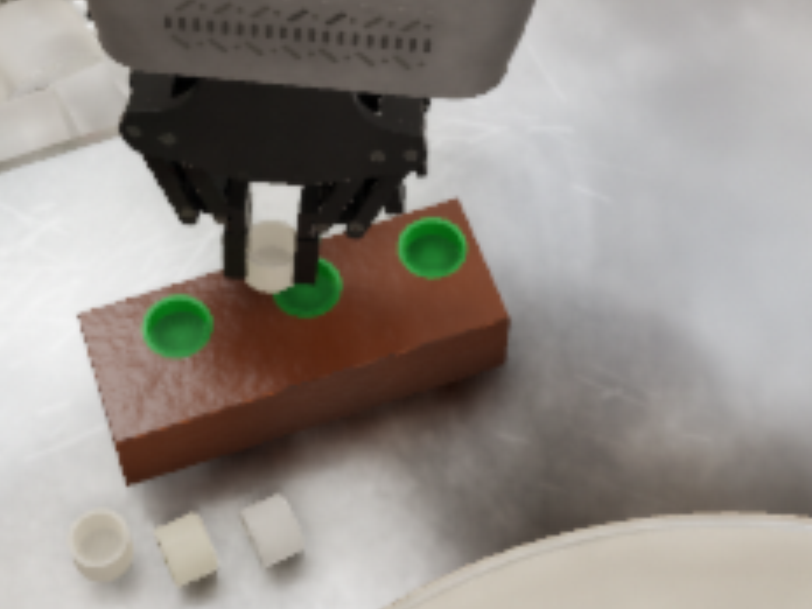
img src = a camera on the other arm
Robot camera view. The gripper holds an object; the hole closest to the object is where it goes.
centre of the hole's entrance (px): (306, 286)
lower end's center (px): (270, 269)
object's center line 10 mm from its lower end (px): (271, 251)
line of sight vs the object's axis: 35 deg
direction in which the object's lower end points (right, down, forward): [-0.07, 0.65, 0.75]
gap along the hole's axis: 10.4 mm
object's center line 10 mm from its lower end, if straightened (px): (269, 254)
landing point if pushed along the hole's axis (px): (272, 285)
